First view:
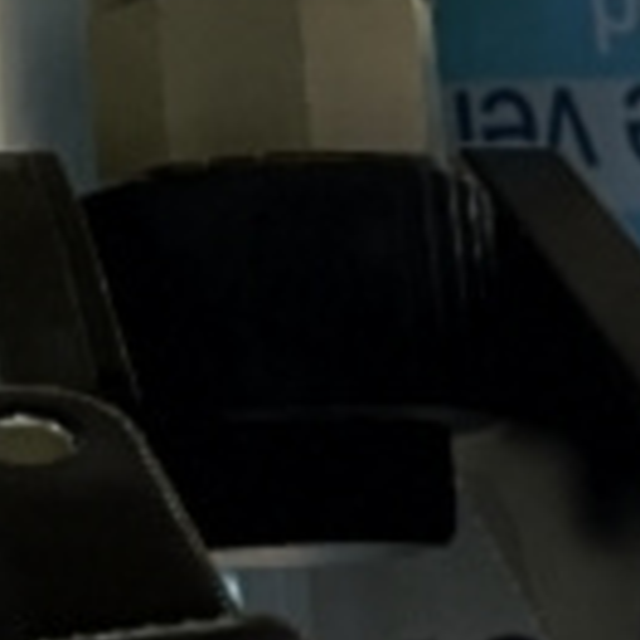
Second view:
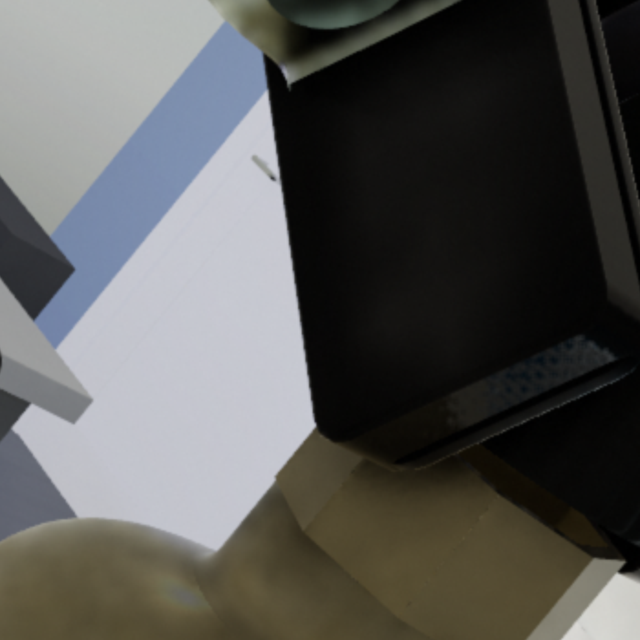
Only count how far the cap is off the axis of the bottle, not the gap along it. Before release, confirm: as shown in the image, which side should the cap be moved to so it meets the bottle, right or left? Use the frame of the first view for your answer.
Right
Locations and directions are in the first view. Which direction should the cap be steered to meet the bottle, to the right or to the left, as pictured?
It should be steered to the right.
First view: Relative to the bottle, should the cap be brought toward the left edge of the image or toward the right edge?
It should be brought toward the right edge.
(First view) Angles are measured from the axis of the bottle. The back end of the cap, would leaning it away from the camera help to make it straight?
Yes
